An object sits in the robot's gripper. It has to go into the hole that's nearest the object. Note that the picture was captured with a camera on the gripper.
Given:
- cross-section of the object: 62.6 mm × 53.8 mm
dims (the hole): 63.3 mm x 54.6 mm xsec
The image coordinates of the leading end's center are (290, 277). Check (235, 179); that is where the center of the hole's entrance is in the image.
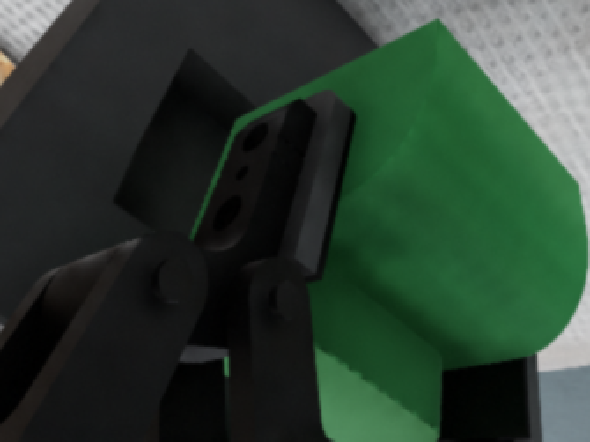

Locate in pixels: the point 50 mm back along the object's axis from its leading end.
(465, 226)

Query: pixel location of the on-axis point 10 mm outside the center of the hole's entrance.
(259, 169)

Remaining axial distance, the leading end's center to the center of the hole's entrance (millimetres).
20.7 mm

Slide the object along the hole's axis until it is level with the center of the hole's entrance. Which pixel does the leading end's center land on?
(232, 293)

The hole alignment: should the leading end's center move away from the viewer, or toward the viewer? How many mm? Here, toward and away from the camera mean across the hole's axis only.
away, 11.8 mm

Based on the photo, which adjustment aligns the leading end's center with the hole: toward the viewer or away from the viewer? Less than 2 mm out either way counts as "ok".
away
